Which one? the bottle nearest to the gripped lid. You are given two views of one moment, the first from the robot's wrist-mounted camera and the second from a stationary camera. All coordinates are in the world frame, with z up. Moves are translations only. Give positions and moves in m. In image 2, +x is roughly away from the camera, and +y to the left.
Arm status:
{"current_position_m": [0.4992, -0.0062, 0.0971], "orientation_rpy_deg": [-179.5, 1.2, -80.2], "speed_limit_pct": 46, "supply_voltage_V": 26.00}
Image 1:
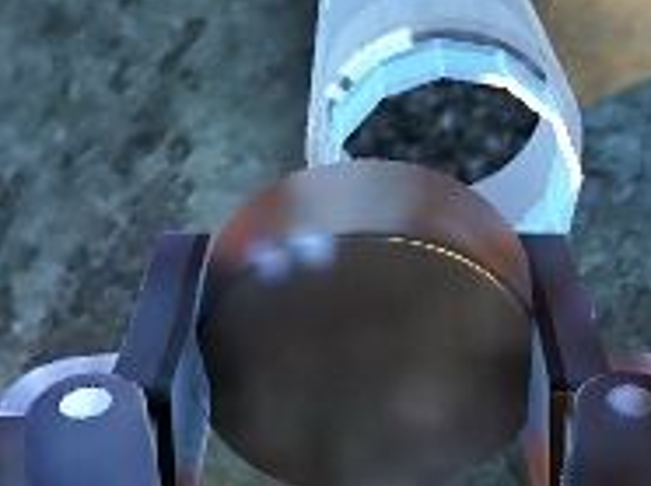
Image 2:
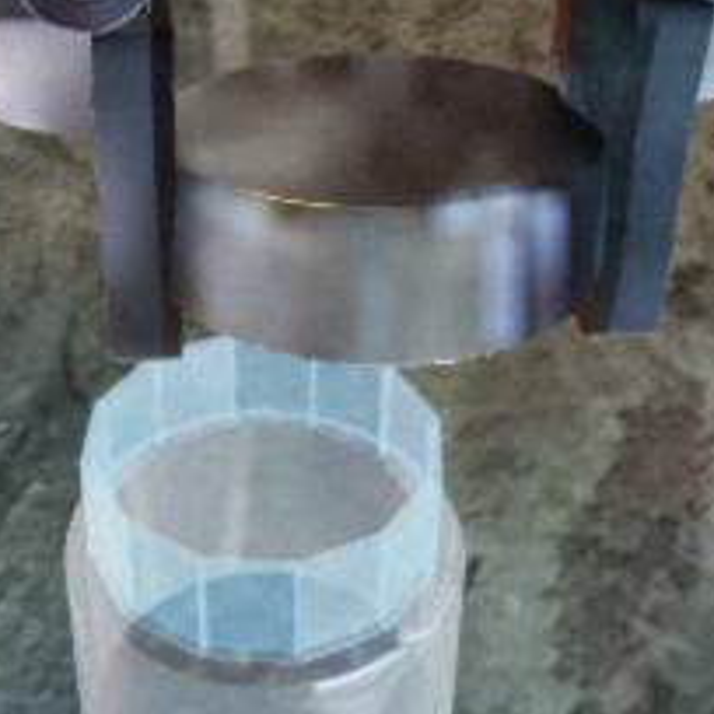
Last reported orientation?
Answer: [-179.5, 1.2, -80.2]
